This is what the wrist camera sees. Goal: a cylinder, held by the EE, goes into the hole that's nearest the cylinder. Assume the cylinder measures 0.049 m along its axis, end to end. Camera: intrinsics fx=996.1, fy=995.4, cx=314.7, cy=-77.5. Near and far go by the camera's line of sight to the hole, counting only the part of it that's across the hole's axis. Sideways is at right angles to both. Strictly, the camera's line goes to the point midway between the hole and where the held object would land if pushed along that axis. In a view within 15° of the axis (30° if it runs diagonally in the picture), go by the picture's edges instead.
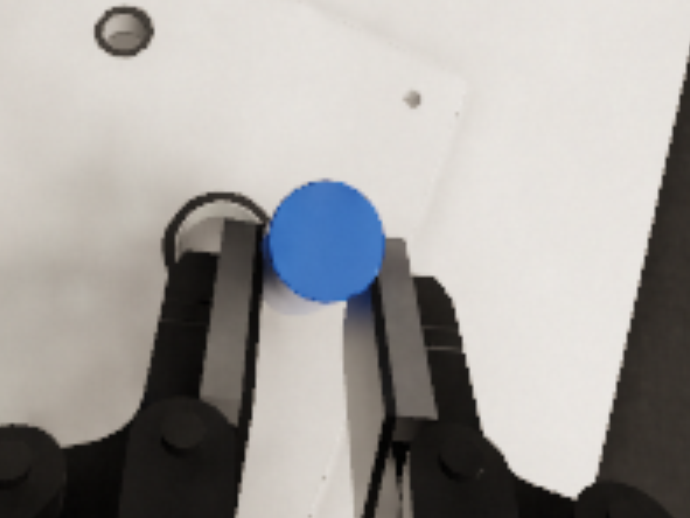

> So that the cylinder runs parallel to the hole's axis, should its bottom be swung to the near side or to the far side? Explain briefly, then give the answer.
Bottom at (296, 268)
30 mm back along its center line: (312, 253)
If it were straight, that would be at (324, 218)
The difference has a component of 34.8 px to the near side
At about 6.43 px/mm, that's 34.8 / 6.43 = 5.4 mm
Its back end leans asin(5.4 / 30) = 10° that way, so its bottom points to the far side
=> near side
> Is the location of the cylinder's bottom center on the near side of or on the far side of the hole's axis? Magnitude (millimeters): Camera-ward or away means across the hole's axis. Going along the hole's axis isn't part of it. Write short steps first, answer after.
Bottom at (296, 268), hole at (221, 247)
Gap along the axis ≈ 9.8 mm
Pushed straight in, it lands at (288, 282)
Its miss has a component of 4.1 px to the near side
Scale that way ≈ 5.39 px/mm
Offset = 4.1 / 5.39 = 0.8 mm
=> near side, 0.8 mm
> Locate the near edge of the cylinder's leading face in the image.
(278, 312)
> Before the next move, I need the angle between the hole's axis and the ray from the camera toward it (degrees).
16°
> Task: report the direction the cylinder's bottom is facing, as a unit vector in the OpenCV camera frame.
[-0.10, 0.40, 0.91]
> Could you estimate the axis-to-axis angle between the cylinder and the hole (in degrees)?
10°
